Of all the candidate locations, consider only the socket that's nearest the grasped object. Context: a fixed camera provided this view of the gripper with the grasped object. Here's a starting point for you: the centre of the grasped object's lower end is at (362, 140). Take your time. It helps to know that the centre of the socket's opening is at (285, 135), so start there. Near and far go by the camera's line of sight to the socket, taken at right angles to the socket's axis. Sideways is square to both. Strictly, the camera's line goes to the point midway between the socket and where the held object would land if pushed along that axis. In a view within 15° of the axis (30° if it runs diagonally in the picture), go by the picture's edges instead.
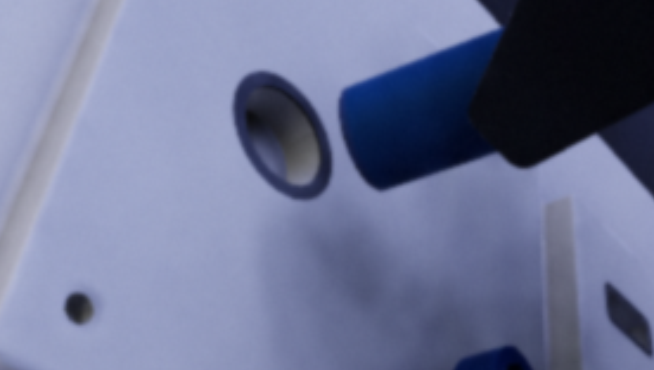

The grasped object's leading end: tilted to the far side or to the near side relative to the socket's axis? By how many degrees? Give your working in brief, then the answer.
Leading end at (362, 140)
10 mm back along its center line: (424, 117)
If it were straight, that would be at (416, 112)
The difference has a component of 6.9 px to the far side
At about 3.31 px/mm, that's 6.9 / 3.31 = 2.1 mm
Its tail end leans asin(2.1 / 10) = 12° that way, so its leading end points to the near side
=> 12° to the near side
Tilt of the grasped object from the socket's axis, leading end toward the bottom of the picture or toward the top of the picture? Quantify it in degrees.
7° up
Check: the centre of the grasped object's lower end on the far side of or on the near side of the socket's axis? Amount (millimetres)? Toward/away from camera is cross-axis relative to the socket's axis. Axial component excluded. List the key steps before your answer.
Leading end at (362, 140), socket at (285, 135)
Gap along the axis ≈ 14.6 mm
Pushed straight in, it lands at (291, 176)
Its miss has a component of 13.7 px to the near side
Scale that way ≈ 3.77 px/mm
Offset = 13.7 / 3.77 = 3.6 mm
=> 3.6 mm to the near side
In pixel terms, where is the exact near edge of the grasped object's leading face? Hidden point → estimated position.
(346, 151)
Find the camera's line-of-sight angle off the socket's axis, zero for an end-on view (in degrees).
54
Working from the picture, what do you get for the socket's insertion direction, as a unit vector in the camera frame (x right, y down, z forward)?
[-0.76, 0.35, 0.55]
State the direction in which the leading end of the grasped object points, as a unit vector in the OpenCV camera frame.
[-0.89, 0.30, 0.35]
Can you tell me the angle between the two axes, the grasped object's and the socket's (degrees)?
14
